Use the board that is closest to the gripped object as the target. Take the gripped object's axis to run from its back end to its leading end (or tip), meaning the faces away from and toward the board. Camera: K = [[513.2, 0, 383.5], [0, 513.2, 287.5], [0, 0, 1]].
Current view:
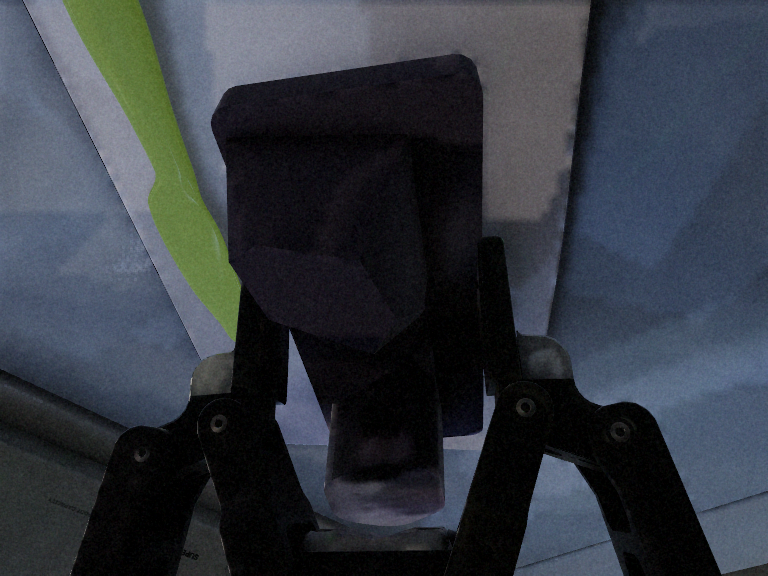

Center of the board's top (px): (339, 237)
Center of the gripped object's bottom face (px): (383, 298)
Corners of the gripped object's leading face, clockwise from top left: (206, 87), (478, 51), (480, 411), (336, 419)
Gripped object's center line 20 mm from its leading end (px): (382, 349)
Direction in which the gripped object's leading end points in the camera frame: [0.02, -0.72, 0.70]
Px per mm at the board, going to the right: 2.8
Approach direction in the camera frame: [0.10, -0.65, 0.75]

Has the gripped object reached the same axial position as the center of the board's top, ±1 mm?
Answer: No
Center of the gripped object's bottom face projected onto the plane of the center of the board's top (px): (393, 238)
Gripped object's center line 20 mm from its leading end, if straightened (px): (376, 345)

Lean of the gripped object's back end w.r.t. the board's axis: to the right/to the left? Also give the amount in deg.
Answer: 6.0 degrees right

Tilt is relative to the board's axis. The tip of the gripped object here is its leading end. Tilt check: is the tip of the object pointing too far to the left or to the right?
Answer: left

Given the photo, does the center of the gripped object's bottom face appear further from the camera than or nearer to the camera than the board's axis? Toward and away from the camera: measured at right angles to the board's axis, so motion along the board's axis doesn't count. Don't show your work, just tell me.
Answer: Nearer

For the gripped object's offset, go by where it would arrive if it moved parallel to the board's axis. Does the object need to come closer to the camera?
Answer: No.

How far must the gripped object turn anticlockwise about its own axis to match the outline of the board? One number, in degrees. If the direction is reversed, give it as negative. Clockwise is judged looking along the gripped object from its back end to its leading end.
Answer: -1.4

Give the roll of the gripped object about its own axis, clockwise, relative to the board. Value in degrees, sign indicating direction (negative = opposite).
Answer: -1.4

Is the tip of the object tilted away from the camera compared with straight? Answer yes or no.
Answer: no

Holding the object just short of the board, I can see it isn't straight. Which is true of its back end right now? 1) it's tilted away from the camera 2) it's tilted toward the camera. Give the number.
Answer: 1

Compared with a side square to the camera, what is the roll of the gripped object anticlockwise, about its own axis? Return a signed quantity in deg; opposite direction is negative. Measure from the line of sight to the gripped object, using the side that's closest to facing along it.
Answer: 8.6

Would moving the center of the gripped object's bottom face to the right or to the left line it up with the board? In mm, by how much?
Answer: 19.0 mm left

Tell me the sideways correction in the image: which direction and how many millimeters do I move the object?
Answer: Left, 19.0 mm
